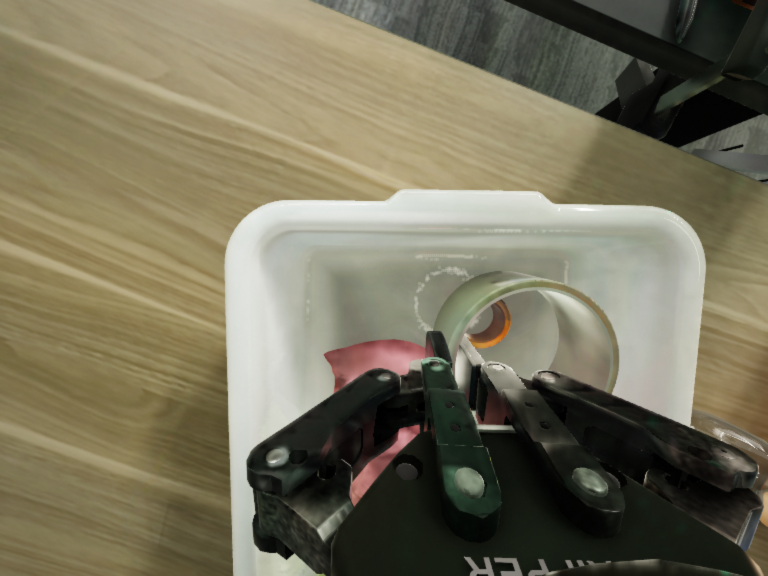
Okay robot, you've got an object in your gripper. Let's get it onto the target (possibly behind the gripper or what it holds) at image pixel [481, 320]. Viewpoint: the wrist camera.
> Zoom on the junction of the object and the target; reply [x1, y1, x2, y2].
[400, 260, 590, 450]
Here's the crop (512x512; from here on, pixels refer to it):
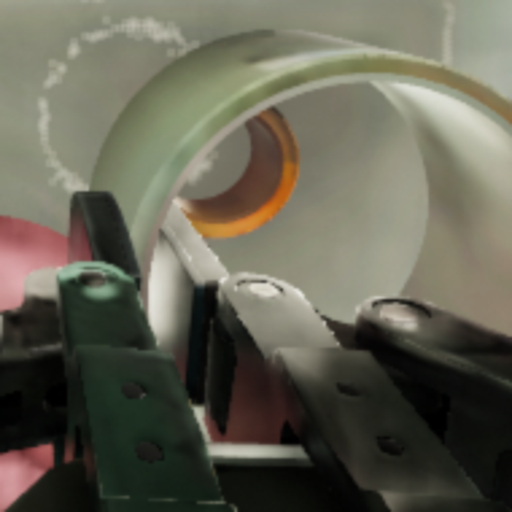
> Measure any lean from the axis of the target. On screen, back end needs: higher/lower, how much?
Higher, 3°
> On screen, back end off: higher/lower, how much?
Lower, 3°
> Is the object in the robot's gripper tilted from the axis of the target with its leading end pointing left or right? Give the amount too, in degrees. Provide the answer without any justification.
0 degrees
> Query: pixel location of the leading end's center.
(266, 214)
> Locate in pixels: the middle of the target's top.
(218, 163)
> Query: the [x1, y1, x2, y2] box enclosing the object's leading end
[87, 30, 449, 386]
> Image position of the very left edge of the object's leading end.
(80, 213)
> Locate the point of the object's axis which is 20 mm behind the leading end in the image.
(300, 243)
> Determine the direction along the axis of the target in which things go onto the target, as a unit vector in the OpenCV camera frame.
[0.01, -0.09, 1.00]
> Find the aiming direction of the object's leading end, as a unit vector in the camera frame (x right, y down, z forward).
[0.01, -0.15, 0.99]
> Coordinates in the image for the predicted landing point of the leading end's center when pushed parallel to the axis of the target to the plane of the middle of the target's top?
(206, 170)
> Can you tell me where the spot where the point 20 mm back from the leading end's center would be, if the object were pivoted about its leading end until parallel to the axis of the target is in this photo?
(301, 238)
